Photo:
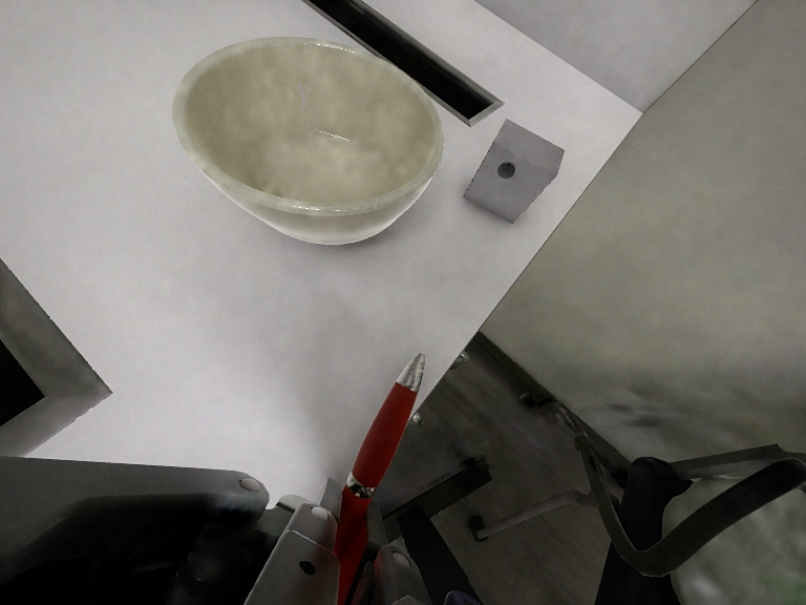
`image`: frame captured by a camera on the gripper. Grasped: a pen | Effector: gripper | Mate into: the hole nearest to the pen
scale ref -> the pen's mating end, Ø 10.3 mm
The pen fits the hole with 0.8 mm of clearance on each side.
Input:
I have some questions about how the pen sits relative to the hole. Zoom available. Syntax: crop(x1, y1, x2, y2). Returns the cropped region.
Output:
crop(250, 40, 730, 520)
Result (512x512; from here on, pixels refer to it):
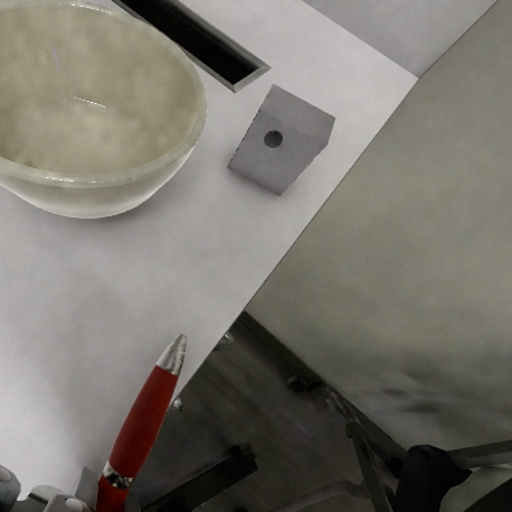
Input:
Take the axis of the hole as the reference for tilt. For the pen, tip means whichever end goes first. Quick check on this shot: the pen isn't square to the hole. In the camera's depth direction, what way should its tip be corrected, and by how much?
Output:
Away from the camera, 12.4°
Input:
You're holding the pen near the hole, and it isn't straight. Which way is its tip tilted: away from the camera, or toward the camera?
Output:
toward
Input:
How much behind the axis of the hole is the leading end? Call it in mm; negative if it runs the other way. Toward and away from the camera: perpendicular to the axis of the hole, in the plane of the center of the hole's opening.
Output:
-9.1
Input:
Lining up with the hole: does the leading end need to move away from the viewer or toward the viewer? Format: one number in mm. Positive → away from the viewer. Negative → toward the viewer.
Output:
9.1
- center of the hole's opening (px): (273, 139)
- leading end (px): (183, 335)
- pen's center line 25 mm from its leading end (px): (155, 395)
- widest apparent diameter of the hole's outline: 19 px
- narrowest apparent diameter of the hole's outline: 17 px
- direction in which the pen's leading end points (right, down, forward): [0.44, -0.87, 0.20]
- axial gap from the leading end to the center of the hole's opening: 149.1 mm
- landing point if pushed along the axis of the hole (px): (279, 126)
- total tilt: 12.4°
